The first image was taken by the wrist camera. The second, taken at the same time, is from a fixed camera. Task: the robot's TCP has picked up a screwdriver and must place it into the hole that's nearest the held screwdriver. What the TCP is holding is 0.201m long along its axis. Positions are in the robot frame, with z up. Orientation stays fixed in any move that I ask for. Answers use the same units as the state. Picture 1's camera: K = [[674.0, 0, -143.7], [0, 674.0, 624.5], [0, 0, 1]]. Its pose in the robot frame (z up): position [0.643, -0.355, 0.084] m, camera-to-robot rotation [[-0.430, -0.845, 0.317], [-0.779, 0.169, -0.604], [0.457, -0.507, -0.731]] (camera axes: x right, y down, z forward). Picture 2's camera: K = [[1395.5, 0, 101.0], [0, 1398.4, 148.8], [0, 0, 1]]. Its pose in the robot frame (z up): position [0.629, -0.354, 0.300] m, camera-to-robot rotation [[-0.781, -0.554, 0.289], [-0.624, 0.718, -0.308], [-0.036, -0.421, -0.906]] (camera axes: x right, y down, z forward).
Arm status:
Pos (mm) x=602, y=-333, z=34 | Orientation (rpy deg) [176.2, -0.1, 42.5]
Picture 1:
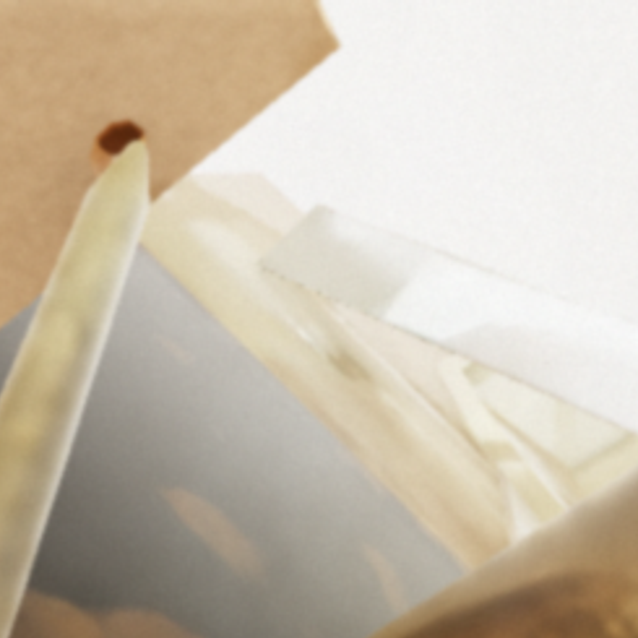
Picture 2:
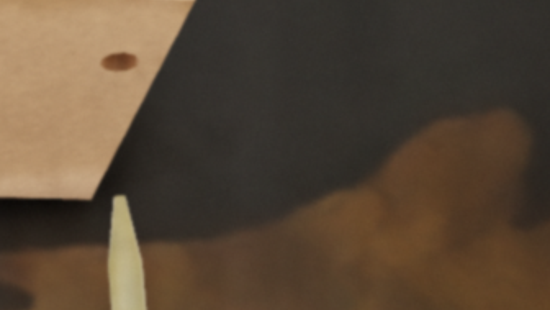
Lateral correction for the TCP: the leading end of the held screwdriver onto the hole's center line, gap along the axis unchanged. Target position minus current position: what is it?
x=-2, y=-1, z=-6
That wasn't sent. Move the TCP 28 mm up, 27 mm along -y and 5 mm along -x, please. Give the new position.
x=597, y=-360, z=62
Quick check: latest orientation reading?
[176.2, -0.1, 42.5]
